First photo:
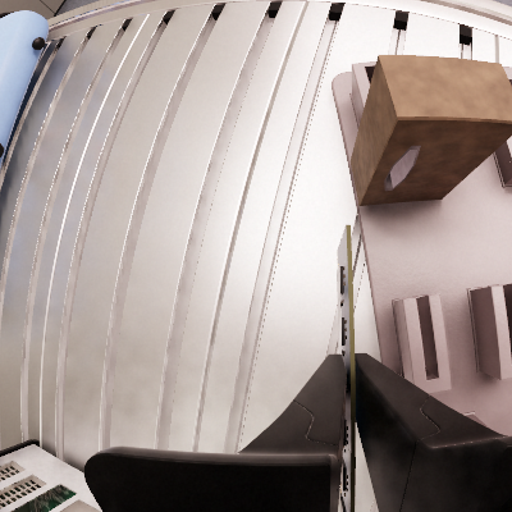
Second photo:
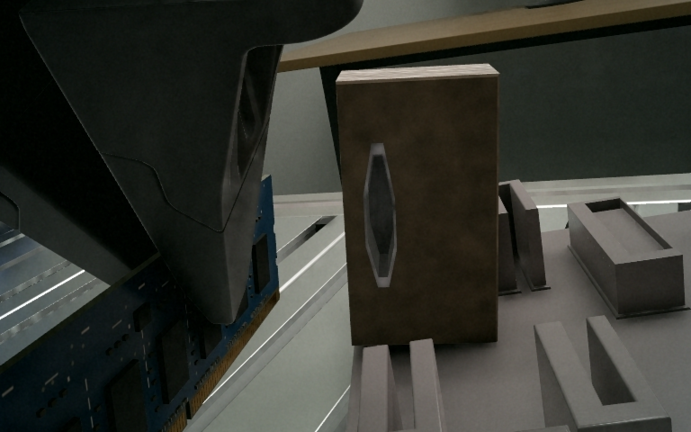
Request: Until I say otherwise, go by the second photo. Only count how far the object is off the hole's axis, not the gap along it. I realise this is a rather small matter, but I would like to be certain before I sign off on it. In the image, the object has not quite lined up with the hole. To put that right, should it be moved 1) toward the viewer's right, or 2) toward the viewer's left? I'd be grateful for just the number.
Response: 1
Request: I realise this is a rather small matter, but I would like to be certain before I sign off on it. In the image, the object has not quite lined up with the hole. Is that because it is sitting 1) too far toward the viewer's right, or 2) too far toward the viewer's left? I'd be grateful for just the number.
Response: 2
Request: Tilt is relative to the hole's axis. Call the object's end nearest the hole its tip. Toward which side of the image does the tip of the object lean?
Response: Right
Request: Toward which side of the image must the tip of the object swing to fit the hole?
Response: Left
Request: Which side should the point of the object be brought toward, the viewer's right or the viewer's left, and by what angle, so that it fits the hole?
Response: The viewer's left, 8°
